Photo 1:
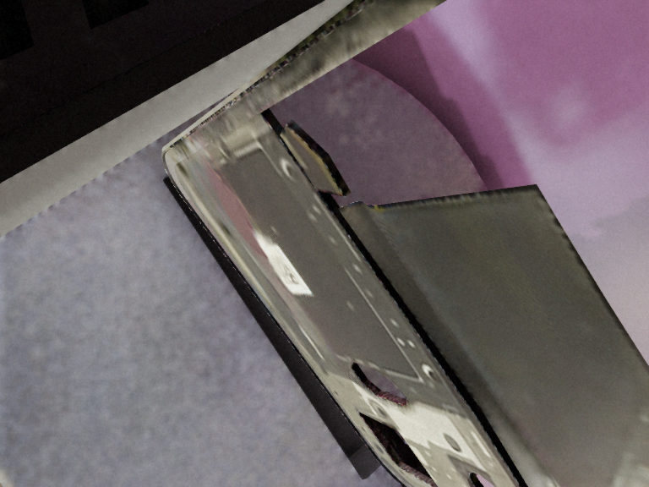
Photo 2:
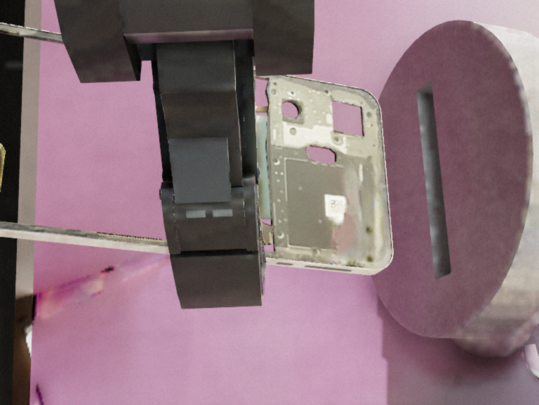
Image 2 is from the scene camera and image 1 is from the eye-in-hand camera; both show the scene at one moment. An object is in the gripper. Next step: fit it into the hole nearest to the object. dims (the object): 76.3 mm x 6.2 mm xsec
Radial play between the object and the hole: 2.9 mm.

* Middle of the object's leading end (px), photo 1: (294, 322)
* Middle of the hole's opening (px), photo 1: (288, 321)
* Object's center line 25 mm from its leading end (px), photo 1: (358, 336)
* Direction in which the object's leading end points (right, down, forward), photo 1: [-0.42, 0.02, 0.91]
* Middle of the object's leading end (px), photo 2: (383, 181)
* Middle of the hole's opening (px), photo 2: (433, 178)
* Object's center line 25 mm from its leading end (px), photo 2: (326, 173)
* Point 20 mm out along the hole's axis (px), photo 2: (390, 173)
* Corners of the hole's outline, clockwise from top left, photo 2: (416, 91), (431, 79), (451, 272), (435, 280)
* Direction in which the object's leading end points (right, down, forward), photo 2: [0.92, 0.12, 0.38]
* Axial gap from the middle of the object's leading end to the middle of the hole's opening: 27.3 mm
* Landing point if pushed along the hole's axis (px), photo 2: (443, 187)
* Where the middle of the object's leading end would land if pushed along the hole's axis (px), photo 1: (249, 316)

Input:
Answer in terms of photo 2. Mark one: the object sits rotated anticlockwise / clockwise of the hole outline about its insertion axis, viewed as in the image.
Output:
anticlockwise

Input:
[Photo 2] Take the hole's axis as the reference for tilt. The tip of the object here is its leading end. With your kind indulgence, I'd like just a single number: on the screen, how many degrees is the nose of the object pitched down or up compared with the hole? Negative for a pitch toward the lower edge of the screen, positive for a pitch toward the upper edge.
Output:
-2°

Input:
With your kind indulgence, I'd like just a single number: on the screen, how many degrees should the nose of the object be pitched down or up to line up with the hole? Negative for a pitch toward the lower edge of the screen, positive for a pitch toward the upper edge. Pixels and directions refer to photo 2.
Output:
+2°

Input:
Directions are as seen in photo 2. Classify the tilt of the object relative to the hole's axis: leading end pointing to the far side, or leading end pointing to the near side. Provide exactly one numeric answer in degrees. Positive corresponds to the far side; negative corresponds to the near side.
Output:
0

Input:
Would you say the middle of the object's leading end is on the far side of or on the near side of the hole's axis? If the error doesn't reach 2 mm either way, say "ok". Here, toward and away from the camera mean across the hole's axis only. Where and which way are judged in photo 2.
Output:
Near side

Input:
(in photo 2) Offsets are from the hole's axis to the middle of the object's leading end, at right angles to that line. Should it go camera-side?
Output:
No.
